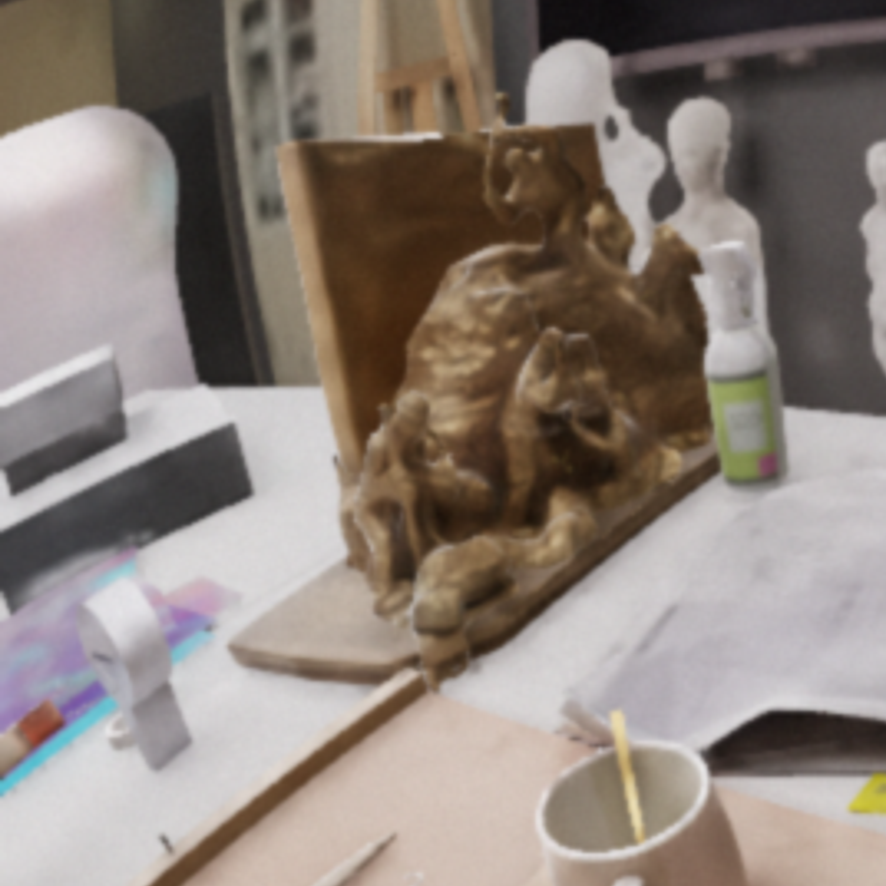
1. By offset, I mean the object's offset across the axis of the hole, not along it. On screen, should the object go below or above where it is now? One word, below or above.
above
